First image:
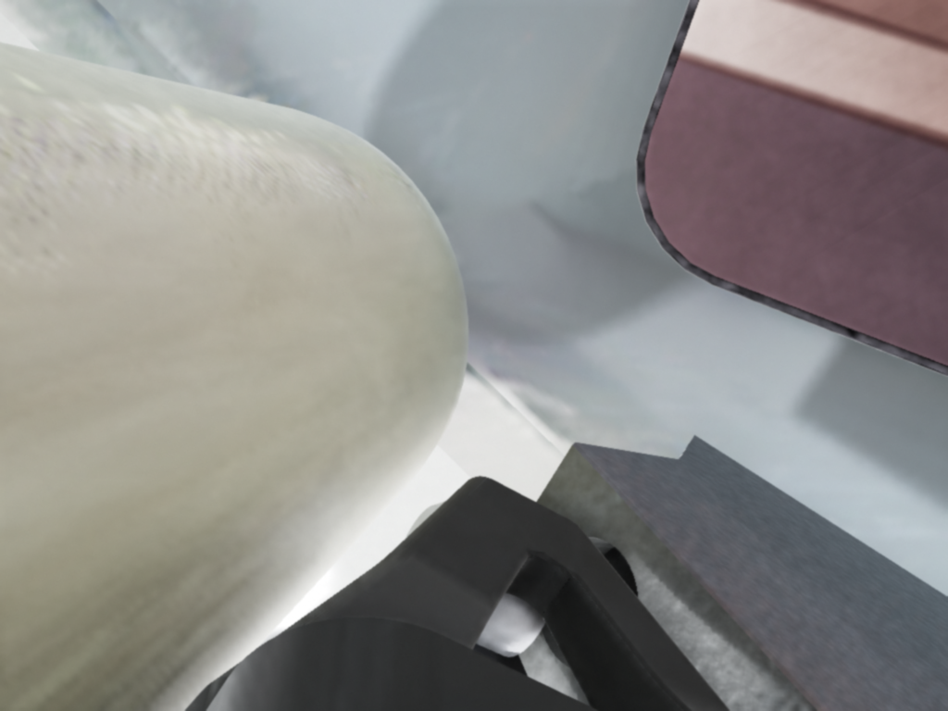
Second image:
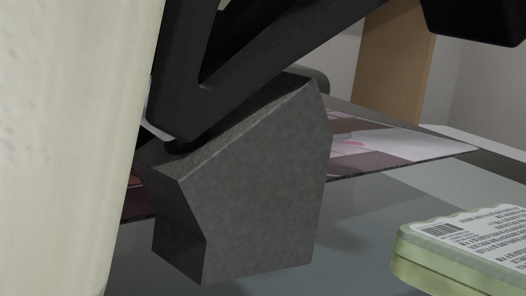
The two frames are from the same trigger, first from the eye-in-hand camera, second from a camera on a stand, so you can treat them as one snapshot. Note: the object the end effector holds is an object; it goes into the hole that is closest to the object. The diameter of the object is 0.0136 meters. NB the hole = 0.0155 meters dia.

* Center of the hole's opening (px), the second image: [188, 138]
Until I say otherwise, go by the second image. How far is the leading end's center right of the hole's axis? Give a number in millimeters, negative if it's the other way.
-1
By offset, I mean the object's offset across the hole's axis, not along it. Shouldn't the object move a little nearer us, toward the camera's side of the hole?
No
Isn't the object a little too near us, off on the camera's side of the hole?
Yes
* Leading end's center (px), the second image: [175, 120]
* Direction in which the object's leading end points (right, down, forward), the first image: [0.85, 0.43, 0.31]
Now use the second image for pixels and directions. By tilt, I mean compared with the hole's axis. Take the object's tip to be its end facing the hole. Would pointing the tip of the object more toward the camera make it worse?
No
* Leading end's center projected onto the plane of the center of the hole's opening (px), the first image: [573, 600]
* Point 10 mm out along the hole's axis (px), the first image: [526, 602]
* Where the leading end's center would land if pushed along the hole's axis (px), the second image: [186, 142]
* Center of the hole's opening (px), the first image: [586, 603]
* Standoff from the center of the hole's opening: 8 mm
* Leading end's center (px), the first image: [527, 598]
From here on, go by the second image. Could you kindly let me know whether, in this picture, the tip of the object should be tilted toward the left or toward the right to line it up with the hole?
The tip should be tilted toward the left.
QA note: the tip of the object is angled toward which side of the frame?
Right
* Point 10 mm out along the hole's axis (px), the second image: [175, 109]
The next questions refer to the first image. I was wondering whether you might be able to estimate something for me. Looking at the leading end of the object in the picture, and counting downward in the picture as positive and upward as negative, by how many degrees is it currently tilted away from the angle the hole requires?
+19°
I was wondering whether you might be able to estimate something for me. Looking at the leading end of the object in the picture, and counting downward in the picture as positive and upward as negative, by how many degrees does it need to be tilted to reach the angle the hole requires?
-19°
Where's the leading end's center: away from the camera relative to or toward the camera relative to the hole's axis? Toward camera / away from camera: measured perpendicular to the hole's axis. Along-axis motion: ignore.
Away
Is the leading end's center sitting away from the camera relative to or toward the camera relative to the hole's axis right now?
Away
